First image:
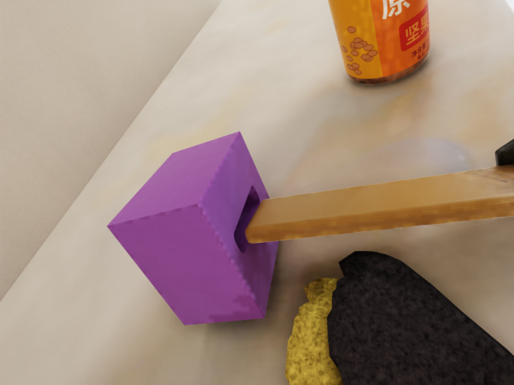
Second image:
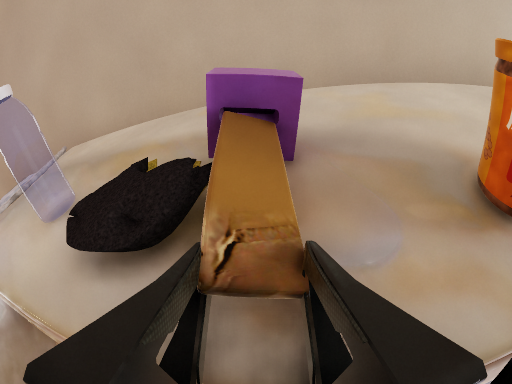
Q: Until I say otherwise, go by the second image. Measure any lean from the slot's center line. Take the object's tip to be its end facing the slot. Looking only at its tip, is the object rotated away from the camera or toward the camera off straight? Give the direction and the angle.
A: Toward the camera, 6.8°
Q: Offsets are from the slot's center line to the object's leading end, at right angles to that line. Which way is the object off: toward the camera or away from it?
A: Away from the camera, 2.9 mm.
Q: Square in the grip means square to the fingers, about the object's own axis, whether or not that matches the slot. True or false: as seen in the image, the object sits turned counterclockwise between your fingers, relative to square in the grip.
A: False
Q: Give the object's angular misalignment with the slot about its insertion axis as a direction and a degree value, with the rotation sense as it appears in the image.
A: clockwise 13.9 deg
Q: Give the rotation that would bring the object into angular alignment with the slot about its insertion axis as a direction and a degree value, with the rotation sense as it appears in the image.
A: anticlockwise 13.9 deg
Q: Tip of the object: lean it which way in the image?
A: Right
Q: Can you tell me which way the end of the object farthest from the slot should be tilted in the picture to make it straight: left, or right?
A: Left
